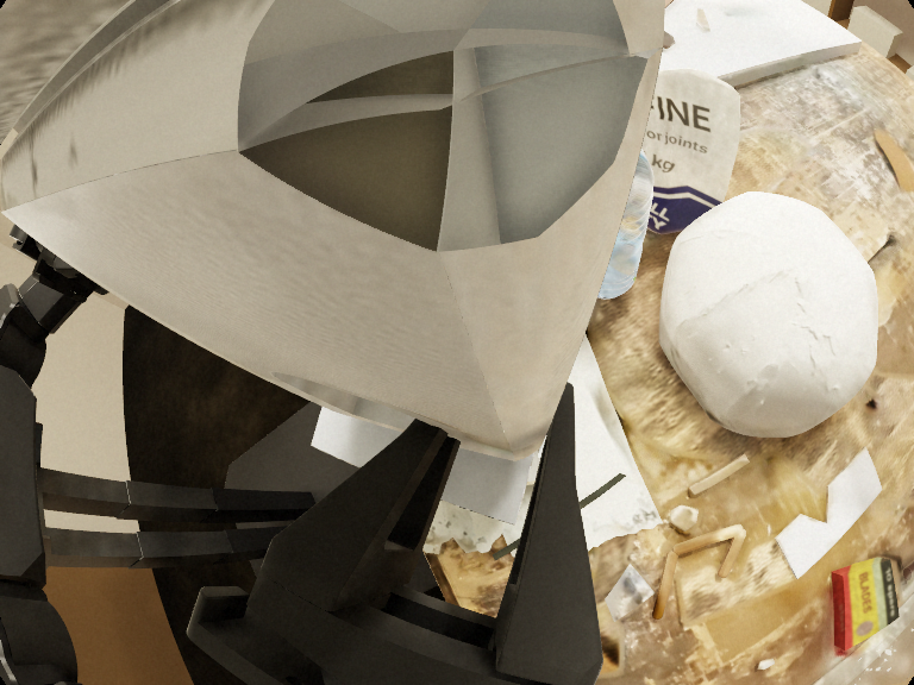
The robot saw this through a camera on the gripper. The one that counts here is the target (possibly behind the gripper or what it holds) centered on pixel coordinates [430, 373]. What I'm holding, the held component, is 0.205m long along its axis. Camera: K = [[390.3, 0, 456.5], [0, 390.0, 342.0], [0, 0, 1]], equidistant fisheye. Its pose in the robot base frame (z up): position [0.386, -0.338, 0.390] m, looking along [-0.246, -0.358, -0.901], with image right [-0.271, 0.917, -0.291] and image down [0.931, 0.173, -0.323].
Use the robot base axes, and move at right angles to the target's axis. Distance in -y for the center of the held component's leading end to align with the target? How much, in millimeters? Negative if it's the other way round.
14.8
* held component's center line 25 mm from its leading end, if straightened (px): [432, 307]

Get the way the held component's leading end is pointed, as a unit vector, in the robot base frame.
[0.06, -0.12, -0.99]
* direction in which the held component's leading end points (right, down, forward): [0.16, 0.35, 0.92]
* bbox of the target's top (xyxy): [306, 260, 573, 525]

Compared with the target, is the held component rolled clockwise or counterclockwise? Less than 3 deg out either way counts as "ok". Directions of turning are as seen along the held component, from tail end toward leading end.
ok

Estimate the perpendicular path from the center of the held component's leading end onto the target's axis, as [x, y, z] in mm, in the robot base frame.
[17.8, -14.8, 0.0]

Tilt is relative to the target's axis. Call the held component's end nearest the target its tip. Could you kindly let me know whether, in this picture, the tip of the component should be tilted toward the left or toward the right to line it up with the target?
The tip should be tilted toward the right.

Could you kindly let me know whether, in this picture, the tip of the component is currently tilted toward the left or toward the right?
The tip is tilted toward the left.
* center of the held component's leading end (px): [451, 329]
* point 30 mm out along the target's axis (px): [407, 356]
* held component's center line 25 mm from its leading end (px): [440, 305]

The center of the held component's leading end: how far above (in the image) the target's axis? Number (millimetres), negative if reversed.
12.8

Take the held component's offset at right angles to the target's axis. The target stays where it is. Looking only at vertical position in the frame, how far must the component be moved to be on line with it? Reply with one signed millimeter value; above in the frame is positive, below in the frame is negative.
-12.8 mm
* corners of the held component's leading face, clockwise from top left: [386, 228], [580, 255], [539, 467], [318, 406]

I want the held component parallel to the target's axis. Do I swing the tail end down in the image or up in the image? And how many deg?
1 deg down
